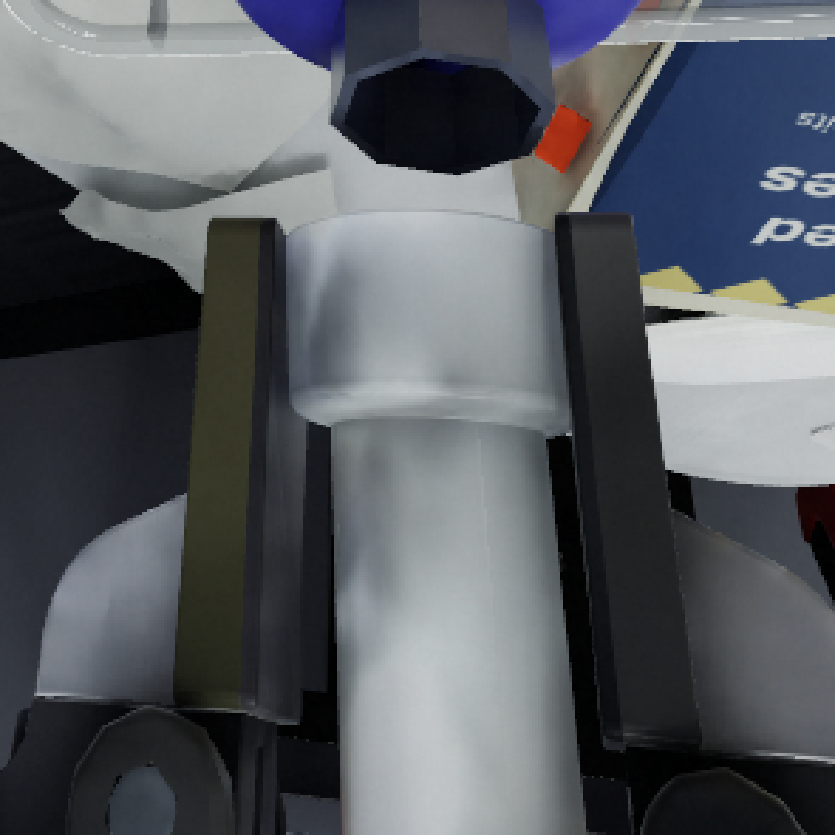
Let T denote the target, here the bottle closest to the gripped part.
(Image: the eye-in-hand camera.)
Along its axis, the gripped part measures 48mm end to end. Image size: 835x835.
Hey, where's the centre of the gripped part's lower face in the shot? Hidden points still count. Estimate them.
(424, 246)
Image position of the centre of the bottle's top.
(439, 116)
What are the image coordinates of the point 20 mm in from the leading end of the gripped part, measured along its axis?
(432, 480)
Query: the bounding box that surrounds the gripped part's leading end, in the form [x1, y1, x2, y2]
[284, 206, 569, 279]
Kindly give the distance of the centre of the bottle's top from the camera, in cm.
12.9 cm
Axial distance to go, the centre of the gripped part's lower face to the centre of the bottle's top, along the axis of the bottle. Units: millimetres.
10 mm
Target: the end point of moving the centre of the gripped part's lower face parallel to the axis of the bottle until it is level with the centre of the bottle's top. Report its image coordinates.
(422, 158)
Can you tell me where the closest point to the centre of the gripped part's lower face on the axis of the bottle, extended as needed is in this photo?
(443, 205)
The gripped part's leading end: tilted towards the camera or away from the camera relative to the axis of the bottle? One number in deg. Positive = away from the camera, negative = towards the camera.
-13
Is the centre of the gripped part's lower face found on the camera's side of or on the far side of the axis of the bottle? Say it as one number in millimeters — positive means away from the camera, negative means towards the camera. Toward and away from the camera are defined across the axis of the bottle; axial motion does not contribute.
+8
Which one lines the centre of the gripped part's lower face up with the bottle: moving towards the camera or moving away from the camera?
towards
